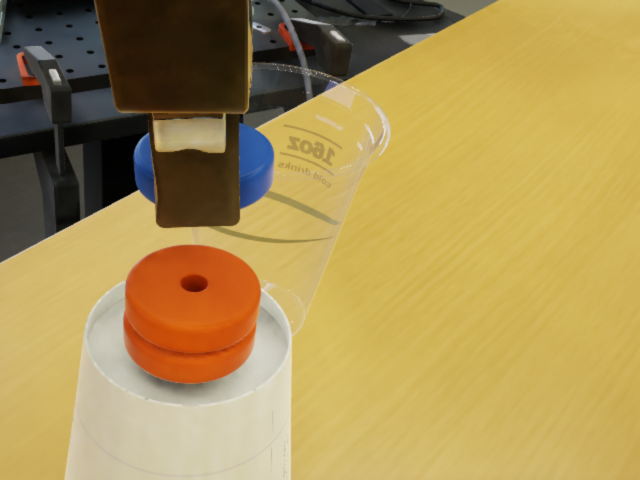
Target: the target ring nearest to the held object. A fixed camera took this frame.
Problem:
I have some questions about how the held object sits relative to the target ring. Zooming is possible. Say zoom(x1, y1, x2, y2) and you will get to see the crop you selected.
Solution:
zoom(30, 60, 350, 380)
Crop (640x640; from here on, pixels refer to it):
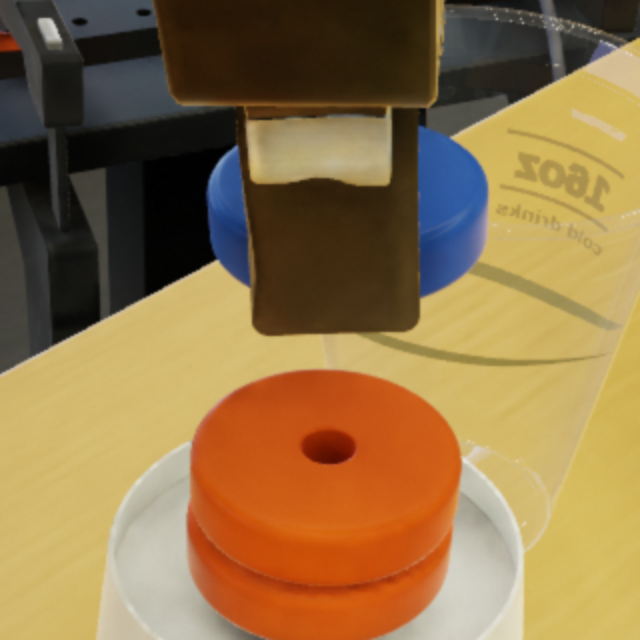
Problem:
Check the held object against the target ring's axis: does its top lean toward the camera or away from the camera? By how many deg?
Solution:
away, 1°
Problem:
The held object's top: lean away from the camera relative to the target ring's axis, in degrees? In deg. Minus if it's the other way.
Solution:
+1
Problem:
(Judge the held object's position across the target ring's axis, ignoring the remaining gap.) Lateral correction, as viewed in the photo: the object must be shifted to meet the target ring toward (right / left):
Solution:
Left
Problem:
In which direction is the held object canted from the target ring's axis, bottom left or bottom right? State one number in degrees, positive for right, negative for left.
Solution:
+5
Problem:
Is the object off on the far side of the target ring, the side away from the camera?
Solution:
Yes
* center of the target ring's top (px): [328, 444]
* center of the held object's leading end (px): [350, 239]
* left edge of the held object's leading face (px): [212, 239]
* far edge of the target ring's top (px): [334, 364]
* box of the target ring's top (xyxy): [192, 364, 460, 534]
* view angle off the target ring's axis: 51°
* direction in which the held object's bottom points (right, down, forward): [-0.05, 0.82, 0.58]
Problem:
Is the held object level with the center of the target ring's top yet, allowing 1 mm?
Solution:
no
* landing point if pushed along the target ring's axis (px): [340, 385]
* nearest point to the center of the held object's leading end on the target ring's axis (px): [338, 296]
